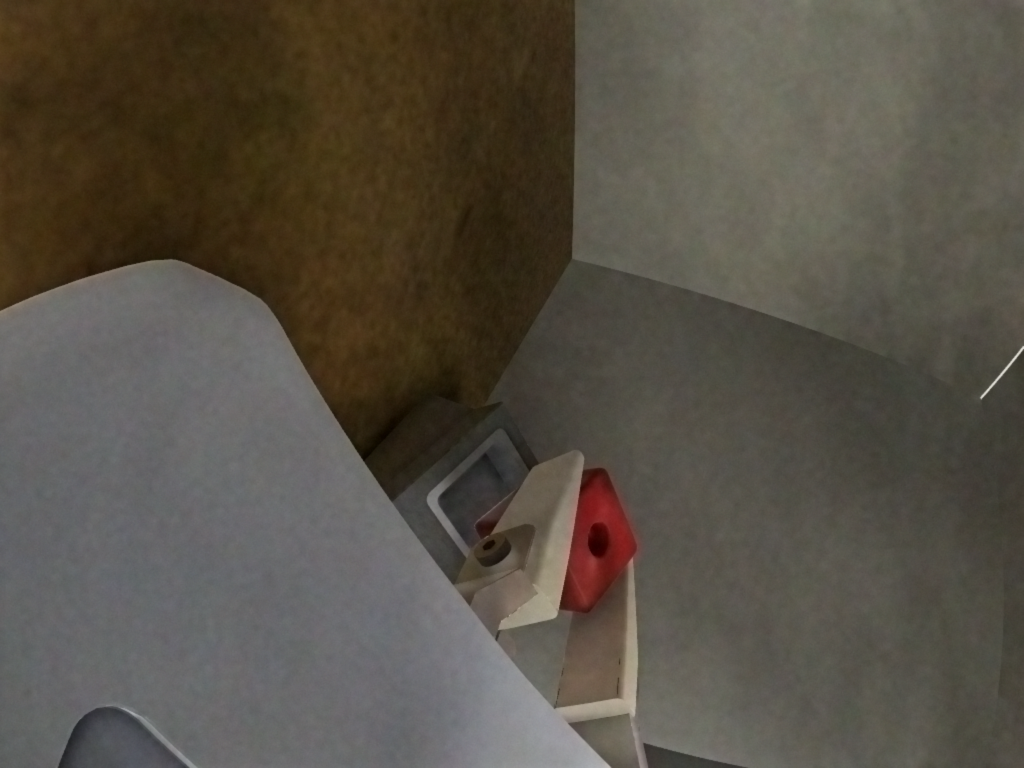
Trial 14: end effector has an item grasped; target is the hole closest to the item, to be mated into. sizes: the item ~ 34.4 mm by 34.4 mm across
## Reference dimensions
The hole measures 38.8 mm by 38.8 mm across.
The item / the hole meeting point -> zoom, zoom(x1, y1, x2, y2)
zoom(360, 410, 680, 730)
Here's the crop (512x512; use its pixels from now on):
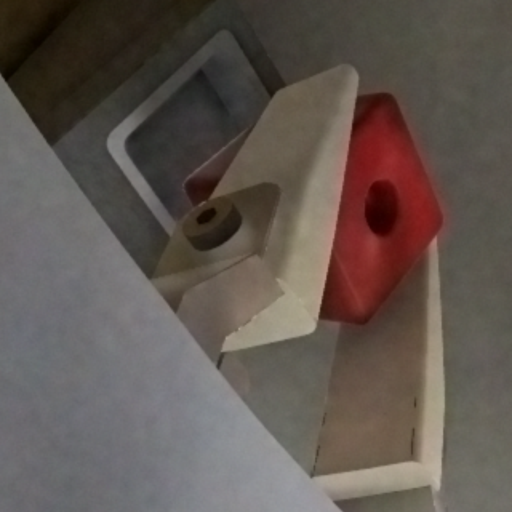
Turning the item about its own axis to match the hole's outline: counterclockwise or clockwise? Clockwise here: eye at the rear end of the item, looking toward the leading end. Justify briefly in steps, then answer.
Across its leading end, its midline runs from (228, 140) to (290, 263)
Matched to the hole, that would run from (222, 146) to (295, 256)
So it's rolled about 8° clockwise
=> counterclockwise
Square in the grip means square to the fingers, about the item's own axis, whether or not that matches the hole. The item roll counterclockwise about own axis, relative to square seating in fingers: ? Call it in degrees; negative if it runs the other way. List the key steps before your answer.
Across its leading end, its midline runs from (228, 140) to (290, 263)
Square in the fingers, that would run from (222, 146) to (295, 256)
So it's rolled about 8° clockwise
=> -8
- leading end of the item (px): (260, 204)
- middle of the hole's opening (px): (218, 156)
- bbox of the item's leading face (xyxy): [175, 101, 331, 309]
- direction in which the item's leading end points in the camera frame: [-0.67, 0.21, 0.71]
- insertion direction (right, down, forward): [-0.66, 0.21, 0.72]
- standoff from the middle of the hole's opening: 12.5 mm
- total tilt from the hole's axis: 0°
